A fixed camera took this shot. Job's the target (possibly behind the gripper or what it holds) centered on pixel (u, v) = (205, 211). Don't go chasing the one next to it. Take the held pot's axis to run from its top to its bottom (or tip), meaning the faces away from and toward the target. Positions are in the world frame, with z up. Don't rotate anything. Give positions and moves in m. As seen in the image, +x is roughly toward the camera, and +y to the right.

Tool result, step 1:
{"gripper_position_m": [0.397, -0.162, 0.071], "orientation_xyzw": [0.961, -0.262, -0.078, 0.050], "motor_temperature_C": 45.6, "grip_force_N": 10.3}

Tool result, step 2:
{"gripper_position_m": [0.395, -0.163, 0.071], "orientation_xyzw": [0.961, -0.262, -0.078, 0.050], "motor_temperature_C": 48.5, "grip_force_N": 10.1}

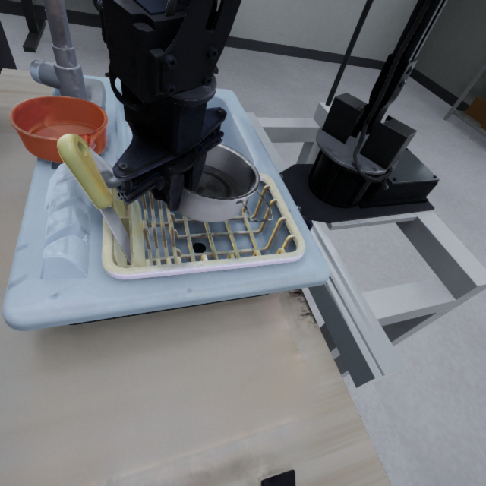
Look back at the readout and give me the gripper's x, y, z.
[0.395, -0.163, 0.071]

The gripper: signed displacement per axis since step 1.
[-0.002, -0.001, 0.000]
